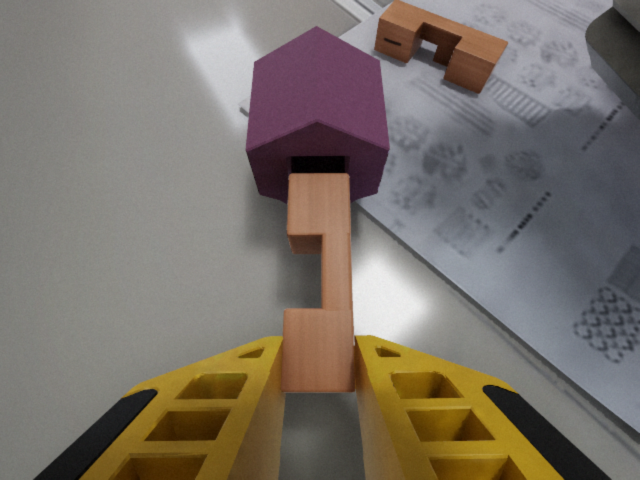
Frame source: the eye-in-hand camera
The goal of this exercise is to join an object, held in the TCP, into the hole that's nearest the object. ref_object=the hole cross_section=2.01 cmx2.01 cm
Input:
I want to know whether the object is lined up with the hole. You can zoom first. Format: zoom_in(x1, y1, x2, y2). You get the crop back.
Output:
zoom_in(120, 100, 440, 420)
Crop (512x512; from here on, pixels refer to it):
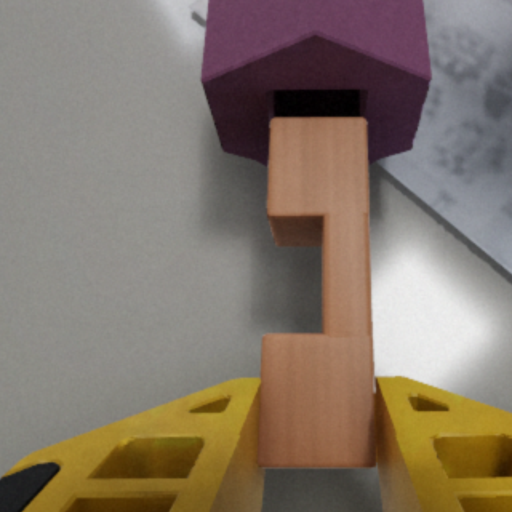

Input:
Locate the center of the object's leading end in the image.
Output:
(319, 139)

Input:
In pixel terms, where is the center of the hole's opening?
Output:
(316, 119)

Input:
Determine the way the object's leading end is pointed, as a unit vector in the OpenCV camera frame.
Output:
[0.00, -0.94, 0.35]

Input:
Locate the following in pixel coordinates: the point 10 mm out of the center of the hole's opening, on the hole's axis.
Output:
(317, 161)

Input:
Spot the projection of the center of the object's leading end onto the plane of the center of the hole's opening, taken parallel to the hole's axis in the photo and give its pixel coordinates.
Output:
(318, 120)

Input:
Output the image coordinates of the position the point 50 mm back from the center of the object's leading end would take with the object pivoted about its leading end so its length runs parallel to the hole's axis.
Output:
(321, 388)

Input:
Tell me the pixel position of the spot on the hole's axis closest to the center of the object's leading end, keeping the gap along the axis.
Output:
(317, 138)

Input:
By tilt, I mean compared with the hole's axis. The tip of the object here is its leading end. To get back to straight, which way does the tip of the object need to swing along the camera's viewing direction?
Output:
Away from the camera

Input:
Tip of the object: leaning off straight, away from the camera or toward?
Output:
Toward

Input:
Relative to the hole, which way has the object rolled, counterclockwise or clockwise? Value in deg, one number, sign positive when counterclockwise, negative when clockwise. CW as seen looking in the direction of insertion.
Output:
+1

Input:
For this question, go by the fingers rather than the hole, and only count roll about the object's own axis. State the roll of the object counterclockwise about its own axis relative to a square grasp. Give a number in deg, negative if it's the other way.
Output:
0

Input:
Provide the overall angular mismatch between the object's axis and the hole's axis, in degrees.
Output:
4°
